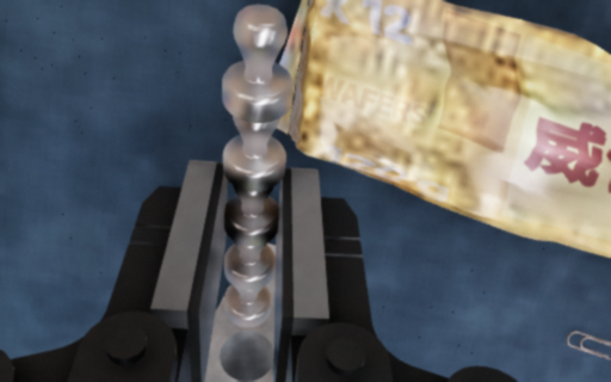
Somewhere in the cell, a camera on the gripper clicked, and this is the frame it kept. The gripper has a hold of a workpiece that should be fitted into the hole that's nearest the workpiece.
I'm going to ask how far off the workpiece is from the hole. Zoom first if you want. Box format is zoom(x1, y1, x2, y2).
zoom(130, 102, 410, 382)
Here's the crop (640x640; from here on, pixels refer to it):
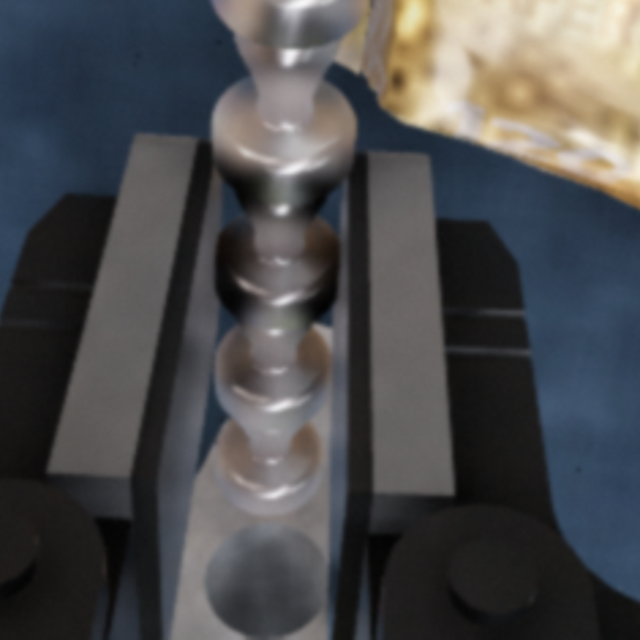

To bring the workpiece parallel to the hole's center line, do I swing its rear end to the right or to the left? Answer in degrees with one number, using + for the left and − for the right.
1

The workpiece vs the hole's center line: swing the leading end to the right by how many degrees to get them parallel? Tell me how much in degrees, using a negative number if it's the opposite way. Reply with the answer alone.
1

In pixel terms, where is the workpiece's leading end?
[268, 471]

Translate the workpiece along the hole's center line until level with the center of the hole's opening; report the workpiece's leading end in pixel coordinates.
[266, 566]

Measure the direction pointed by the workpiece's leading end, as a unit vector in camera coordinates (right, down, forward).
[-0.10, 0.67, 0.74]

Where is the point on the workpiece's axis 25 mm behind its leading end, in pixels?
[275, 327]

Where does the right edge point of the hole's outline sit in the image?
[330, 579]

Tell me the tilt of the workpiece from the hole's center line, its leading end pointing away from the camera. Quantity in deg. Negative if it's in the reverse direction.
0

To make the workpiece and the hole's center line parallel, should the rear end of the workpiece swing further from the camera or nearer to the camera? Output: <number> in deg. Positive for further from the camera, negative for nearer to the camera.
0

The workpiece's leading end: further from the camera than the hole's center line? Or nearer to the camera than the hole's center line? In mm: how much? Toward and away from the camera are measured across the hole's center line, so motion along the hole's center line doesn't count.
further, 1.6 mm

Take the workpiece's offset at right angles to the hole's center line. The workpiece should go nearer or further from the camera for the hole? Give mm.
Nearer, 1.6 mm.

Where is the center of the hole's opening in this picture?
[267, 579]

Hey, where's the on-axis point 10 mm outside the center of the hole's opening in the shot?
[268, 536]
